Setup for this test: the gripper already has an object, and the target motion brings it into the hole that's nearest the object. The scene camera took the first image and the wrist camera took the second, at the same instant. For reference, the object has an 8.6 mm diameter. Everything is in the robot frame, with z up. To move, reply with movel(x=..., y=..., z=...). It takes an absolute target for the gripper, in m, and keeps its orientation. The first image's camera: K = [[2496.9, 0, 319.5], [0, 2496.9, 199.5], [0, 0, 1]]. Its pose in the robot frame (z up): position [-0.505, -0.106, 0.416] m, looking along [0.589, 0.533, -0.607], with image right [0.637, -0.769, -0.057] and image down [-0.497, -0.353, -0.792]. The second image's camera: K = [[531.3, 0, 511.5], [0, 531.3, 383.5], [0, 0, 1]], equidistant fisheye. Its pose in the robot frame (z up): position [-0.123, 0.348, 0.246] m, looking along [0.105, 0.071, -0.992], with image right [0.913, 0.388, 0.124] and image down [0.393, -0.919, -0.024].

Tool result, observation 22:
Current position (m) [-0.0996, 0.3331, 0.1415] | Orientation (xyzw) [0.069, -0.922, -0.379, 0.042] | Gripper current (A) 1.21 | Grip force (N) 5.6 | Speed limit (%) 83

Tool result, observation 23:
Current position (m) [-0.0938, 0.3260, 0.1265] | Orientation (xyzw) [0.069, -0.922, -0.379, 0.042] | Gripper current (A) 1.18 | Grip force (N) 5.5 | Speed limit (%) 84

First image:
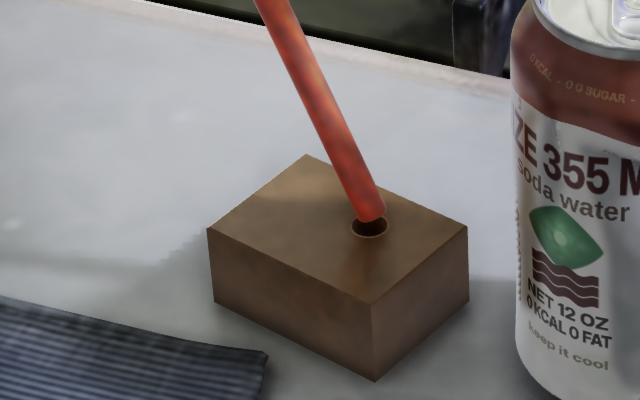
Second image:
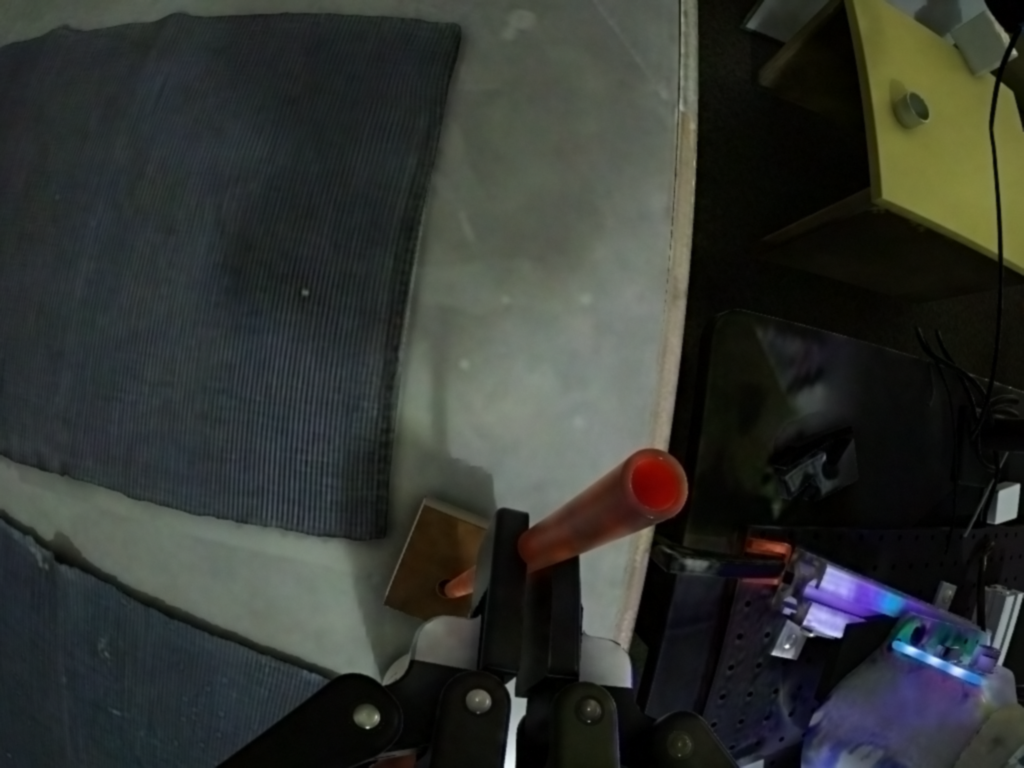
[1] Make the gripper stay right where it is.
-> movel(x=-0.0938, y=0.3260, z=0.1265)
